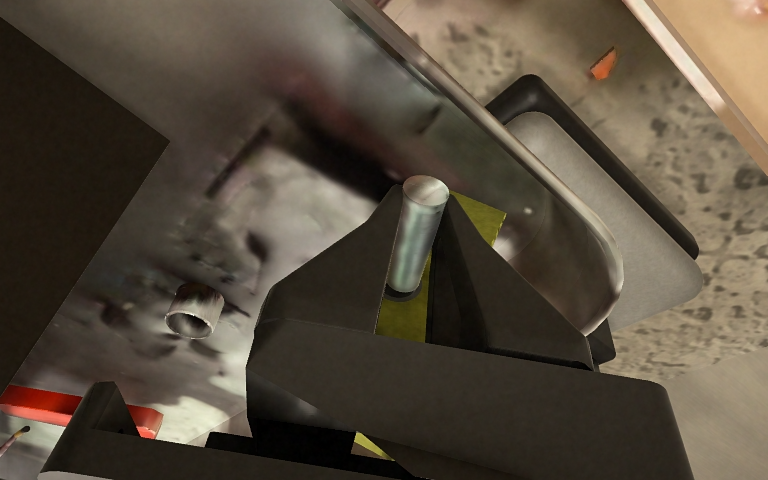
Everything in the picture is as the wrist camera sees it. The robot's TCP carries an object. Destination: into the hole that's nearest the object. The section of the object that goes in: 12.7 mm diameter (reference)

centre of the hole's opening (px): x=396, y=281
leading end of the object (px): x=402, y=279
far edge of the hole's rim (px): x=400, y=266
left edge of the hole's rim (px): x=376, y=276
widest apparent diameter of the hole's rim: 41 px
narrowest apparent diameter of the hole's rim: 31 px
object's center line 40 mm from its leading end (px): x=425, y=191
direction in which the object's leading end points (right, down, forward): [-0.15, 0.70, 0.70]
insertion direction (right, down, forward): [-0.14, 0.68, 0.72]
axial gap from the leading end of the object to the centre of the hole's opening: 2.0 mm
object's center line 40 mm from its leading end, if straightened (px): x=424, y=192
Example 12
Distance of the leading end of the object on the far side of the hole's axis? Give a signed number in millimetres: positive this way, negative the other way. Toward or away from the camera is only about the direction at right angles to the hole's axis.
-0.5
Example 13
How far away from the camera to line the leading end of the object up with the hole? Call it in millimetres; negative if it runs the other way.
0.5
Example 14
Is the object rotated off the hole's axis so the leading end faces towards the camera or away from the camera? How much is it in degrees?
towards, 1°
